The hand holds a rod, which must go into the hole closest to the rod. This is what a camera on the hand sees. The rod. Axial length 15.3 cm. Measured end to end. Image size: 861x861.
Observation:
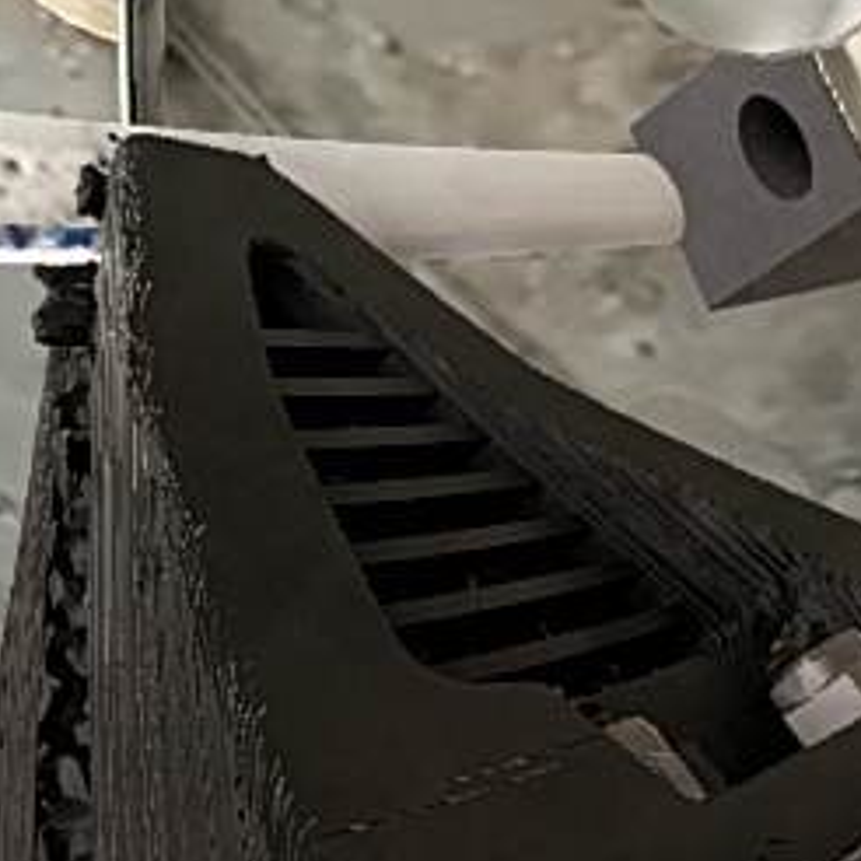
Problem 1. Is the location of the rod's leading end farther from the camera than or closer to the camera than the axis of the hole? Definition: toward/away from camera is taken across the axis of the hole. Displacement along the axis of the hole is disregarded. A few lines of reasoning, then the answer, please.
Leading end at (659, 197), hole at (774, 147)
Gap along the axis ≈ 20.4 mm
Pushed straight in, it lands at (755, 189)
Its miss has a component of 21.6 px farther from the camera
Scale that way ≈ 5.54 px/mm
Offset = 21.6 / 5.54 = 3.9 mm
Answer: farther
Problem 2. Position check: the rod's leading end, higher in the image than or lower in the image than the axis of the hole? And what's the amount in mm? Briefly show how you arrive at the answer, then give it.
Leading end at (659, 197), hole at (774, 147)
Gap along the axis ≈ 20.4 mm
Pushed straight in, it lands at (755, 189)
Its miss has a component of 39.7 px down in the image
Scale that way ≈ 6.93 px/mm
Offset = 39.7 / 6.93 = 5.7 mm
Answer: lower, 5.7 mm
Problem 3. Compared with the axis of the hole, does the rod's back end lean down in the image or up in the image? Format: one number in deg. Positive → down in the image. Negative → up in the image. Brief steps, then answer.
Leading end at (659, 197)
50 mm back along its center line: (394, 201)
If it were straight, that would be at (340, 215)
The difference has a component of 14.0 px up in the image
At about 9.45 px/mm, that's 14.0 / 9.45 = 1.5 mm
Its back end leans asin(1.5 / 50) = 2° that way, so its leading end points down in the image
Answer: -2
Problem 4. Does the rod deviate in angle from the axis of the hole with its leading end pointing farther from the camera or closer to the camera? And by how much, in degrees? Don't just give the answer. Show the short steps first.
If it were straight, the rod would be seen about 43° from end-on
It's seen about 32° from end-on
Its back end leans 43 - 32 = 11° closer to the camera, so its leading end points farther from the camera
Answer: farther, 11°
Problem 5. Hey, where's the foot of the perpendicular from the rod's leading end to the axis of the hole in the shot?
(679, 153)
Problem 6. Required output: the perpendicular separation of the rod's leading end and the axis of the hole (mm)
6.9 mm
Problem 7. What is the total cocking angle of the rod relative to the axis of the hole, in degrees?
10°
